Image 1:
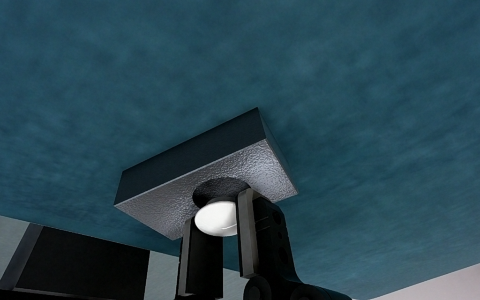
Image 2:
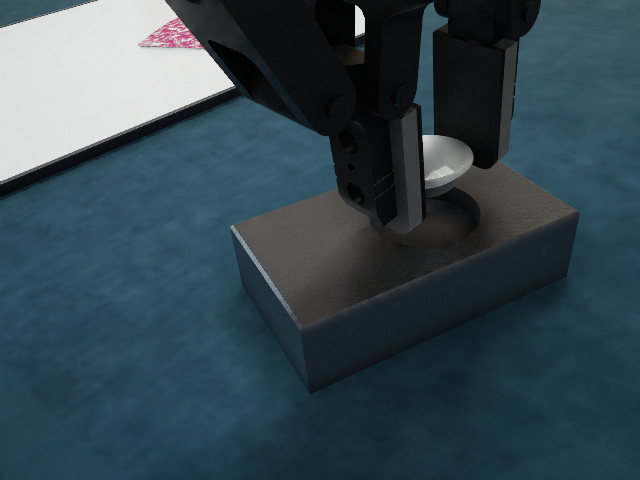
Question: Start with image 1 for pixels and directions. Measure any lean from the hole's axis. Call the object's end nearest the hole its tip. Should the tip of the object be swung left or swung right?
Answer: It should be swung left.

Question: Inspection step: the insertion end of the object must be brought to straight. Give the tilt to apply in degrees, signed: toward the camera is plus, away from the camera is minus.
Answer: 3°

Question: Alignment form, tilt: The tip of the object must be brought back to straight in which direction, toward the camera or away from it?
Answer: The tip must be brought back 3° toward the camera.

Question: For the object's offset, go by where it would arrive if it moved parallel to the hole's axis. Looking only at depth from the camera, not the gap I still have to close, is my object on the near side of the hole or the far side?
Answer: It's on the near side.

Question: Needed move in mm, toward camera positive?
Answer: -2.6 mm

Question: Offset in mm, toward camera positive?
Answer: 2.6 mm
